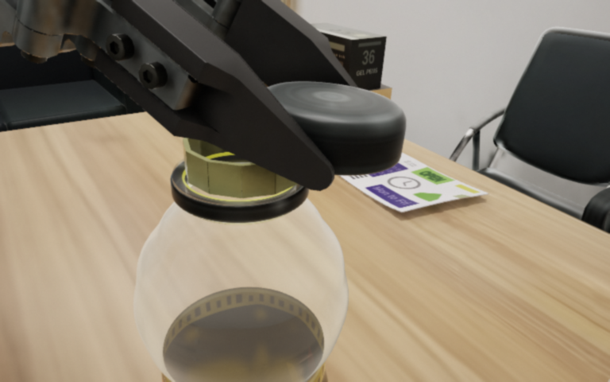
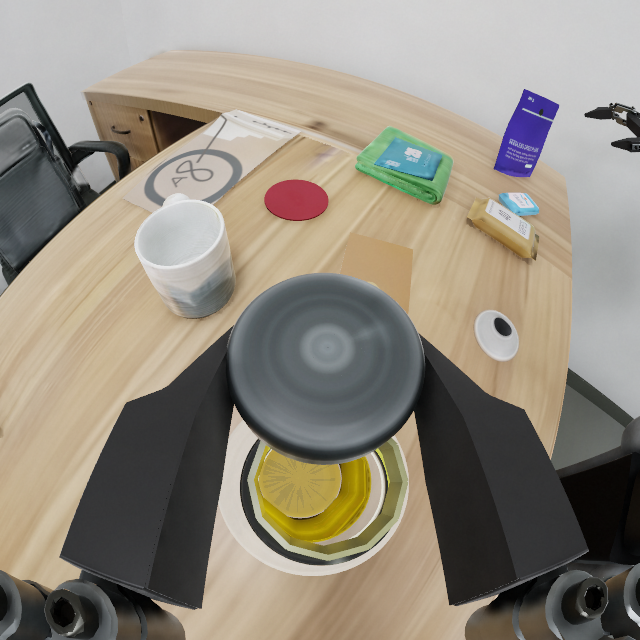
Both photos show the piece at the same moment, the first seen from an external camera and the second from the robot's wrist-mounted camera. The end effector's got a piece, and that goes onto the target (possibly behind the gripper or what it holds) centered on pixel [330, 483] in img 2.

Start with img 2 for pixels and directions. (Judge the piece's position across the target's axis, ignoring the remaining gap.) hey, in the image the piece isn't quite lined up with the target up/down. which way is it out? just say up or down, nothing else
up
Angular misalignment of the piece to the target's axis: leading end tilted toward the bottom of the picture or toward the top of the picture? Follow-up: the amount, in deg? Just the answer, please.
down, 2 deg
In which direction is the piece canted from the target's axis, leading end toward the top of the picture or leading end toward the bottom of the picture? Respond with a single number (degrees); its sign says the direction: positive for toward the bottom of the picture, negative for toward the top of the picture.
2
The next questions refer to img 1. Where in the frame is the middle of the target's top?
(244, 140)
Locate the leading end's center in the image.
(325, 145)
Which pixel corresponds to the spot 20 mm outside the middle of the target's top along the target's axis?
(243, 70)
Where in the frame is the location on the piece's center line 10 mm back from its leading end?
(329, 109)
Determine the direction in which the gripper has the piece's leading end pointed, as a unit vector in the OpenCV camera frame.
[-0.11, 0.90, 0.43]
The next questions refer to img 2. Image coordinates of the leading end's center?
(324, 373)
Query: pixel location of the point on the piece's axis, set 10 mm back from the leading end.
(326, 355)
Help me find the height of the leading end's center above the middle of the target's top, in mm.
3 mm
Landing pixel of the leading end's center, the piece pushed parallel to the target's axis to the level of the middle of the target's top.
(322, 377)
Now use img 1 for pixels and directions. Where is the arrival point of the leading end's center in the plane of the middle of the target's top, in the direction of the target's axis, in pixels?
(324, 155)
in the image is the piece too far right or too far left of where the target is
too far right
